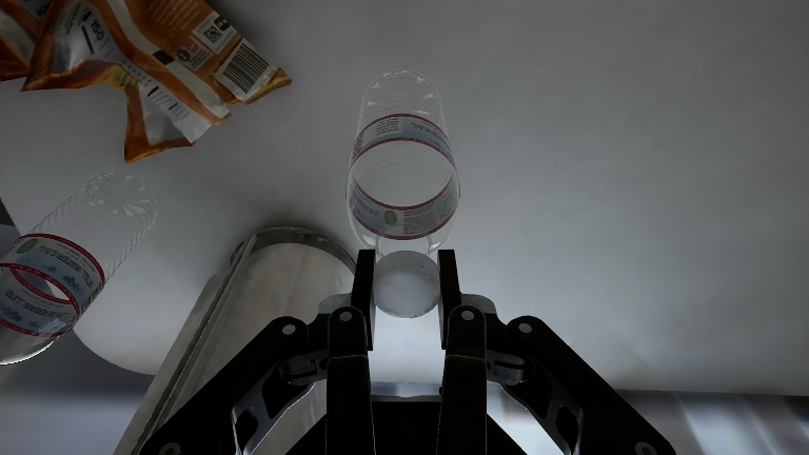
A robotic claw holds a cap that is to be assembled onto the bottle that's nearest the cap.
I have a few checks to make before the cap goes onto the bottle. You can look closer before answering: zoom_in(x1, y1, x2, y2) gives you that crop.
zoom_in(340, 180, 470, 310)
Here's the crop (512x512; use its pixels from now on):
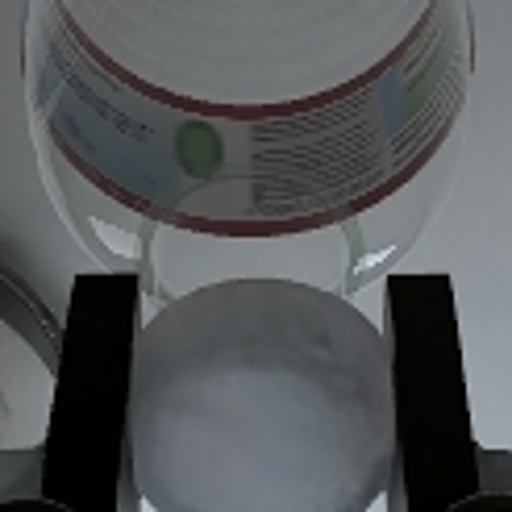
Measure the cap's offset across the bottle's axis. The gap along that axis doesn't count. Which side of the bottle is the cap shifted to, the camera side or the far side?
The camera side, 6.9 mm.
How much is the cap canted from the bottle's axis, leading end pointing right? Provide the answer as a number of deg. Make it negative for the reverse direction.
0
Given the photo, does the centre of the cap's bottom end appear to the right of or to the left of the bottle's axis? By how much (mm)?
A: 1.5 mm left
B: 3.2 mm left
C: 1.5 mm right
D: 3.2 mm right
C
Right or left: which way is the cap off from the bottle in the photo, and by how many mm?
Right, 1.5 mm
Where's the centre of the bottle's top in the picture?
(248, 312)
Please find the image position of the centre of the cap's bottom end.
(260, 382)
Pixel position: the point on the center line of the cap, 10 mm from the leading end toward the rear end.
(259, 447)
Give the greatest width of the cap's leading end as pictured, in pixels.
271
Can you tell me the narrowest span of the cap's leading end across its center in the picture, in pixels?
206
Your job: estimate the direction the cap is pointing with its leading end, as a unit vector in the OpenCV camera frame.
[0.01, -0.57, 0.82]
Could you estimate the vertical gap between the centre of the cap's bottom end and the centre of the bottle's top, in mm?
20.2
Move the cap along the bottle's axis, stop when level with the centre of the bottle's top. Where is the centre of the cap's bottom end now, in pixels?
(262, 265)
